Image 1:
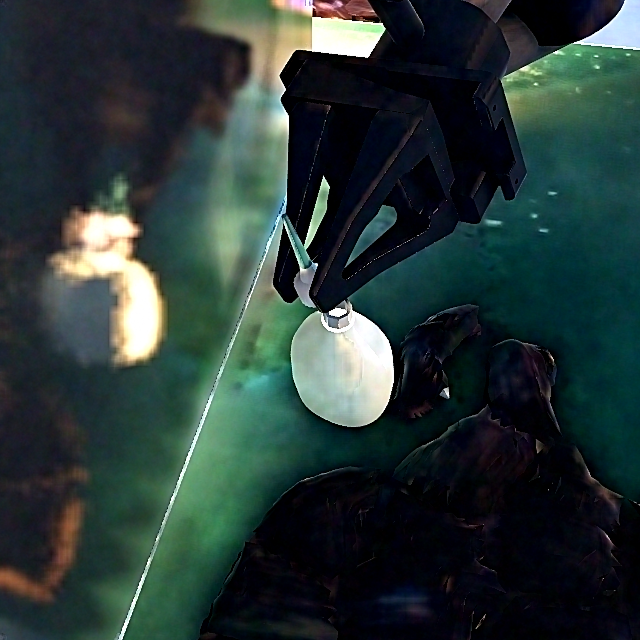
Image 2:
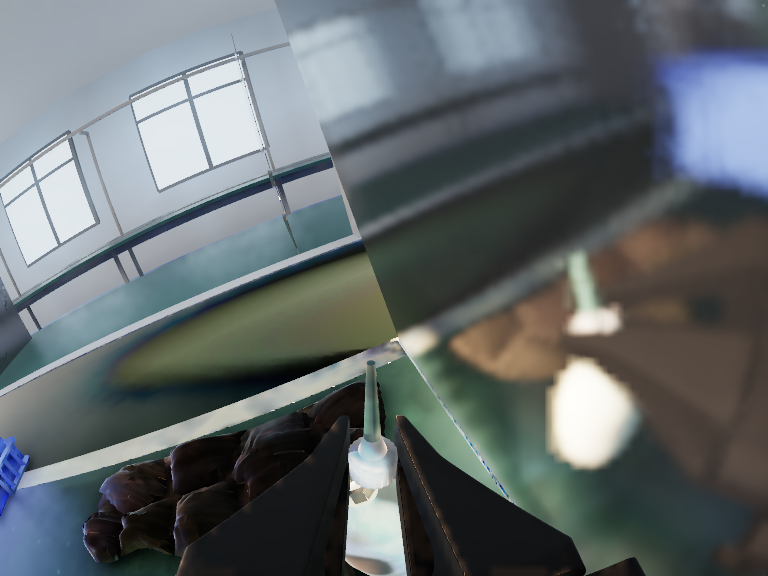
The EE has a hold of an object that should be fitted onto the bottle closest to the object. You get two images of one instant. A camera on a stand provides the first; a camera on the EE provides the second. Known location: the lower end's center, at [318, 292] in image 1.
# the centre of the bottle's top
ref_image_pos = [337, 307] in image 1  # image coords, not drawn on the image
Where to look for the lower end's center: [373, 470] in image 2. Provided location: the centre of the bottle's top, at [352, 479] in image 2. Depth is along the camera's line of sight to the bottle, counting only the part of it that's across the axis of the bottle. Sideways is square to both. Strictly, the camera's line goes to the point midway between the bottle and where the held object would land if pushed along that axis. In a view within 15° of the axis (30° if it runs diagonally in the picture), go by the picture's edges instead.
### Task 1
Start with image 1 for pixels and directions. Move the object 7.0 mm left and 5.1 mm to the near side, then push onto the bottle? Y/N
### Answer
No. That move goes the wrong way. Tilt the object's tail end 12.3° right and 7.2° to the near side, pivoting on its lower end. Move the object 7.0 mm right and 5.1 mm to the near side. Then slide it straight on.
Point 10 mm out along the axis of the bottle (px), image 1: [336, 293]
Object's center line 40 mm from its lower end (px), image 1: [289, 227]
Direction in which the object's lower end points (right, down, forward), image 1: [0.28, 0.61, 0.74]
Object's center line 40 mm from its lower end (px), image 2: [371, 382]
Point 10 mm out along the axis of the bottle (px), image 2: [343, 464]
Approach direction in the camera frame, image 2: [0.24, 0.86, 0.45]
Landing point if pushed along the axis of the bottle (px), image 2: [376, 476]
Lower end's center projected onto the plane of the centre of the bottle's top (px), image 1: [319, 298]
